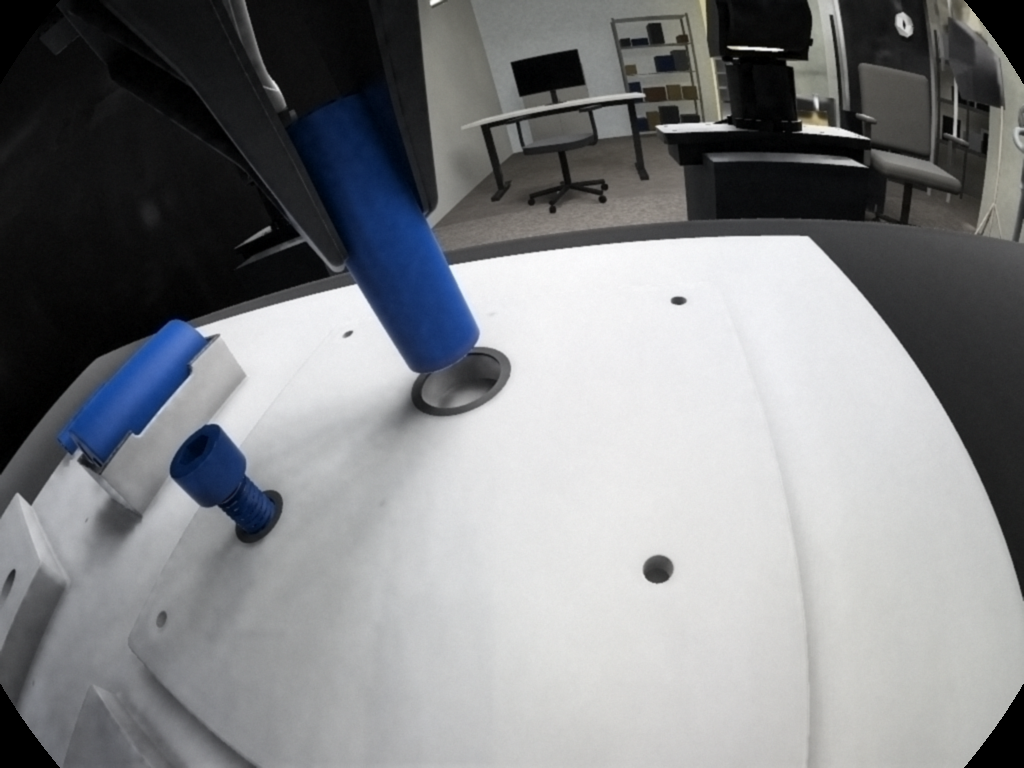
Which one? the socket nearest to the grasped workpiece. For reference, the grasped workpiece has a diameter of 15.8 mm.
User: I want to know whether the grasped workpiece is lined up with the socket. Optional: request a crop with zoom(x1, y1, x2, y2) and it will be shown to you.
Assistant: zoom(90, 0, 640, 550)
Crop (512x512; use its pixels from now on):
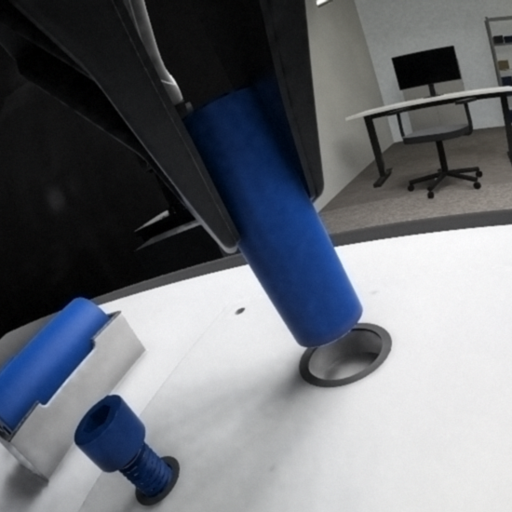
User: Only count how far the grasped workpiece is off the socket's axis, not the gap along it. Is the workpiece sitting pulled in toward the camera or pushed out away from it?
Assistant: Pushed out away from the camera, 2 mm.
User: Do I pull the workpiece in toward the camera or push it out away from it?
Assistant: Pull it in toward the camera, 2 mm.
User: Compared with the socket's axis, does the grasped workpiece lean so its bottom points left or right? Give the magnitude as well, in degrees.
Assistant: 6° right
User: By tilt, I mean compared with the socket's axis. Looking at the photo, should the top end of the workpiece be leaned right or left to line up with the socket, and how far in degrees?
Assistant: Right, 6°
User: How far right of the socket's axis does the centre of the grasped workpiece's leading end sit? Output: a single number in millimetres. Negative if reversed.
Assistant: -1
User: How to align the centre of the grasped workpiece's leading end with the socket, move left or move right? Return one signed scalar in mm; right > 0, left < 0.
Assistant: 1
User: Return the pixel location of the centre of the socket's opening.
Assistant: [344, 352]
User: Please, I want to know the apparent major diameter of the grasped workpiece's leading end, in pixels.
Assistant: 75
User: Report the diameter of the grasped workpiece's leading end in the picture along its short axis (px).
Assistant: 36
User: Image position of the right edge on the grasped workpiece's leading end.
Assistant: [362, 306]
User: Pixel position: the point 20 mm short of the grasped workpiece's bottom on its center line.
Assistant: [284, 243]
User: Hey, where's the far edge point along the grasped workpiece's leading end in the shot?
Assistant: [323, 308]
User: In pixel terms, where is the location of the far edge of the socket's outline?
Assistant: [336, 332]
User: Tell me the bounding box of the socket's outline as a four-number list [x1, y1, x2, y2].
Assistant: [307, 328, 382, 380]
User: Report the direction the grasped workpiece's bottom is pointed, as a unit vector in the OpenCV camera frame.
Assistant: [0.34, 0.72, 0.61]
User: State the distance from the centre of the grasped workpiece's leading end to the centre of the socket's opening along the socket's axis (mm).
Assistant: 7
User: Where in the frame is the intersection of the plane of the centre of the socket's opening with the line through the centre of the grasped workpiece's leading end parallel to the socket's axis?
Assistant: [339, 348]
